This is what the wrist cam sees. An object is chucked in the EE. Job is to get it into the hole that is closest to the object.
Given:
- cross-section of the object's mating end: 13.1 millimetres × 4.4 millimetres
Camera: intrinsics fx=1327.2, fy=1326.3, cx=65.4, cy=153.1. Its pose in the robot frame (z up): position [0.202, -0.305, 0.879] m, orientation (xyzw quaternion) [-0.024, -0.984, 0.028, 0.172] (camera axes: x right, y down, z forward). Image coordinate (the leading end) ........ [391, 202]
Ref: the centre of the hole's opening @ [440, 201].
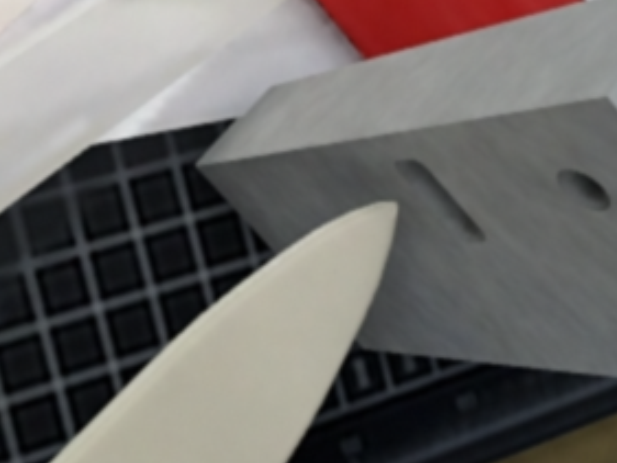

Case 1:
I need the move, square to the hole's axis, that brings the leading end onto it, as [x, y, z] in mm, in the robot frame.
[-1.9, 2.1, 5.2]
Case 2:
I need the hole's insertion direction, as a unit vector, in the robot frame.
[-0.75, -0.67, 0.00]
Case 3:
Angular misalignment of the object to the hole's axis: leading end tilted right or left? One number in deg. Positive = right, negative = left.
-0.7
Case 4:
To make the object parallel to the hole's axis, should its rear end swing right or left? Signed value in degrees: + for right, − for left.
-0.7
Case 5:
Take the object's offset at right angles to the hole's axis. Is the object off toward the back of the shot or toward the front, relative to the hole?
Toward the back
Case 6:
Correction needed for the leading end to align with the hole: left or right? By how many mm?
4.7 mm right
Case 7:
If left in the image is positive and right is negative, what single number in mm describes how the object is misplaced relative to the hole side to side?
+4.7 mm
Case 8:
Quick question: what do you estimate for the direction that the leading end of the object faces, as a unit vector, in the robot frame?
[-0.74, -0.67, -0.02]
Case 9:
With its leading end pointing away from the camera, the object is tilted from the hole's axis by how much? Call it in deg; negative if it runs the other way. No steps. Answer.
1.1
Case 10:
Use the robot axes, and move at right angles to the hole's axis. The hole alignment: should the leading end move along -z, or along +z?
+z
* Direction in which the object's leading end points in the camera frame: [0.65, -0.69, 0.31]
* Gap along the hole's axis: 2.9 mm
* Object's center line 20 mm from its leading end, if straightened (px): [300, 311]
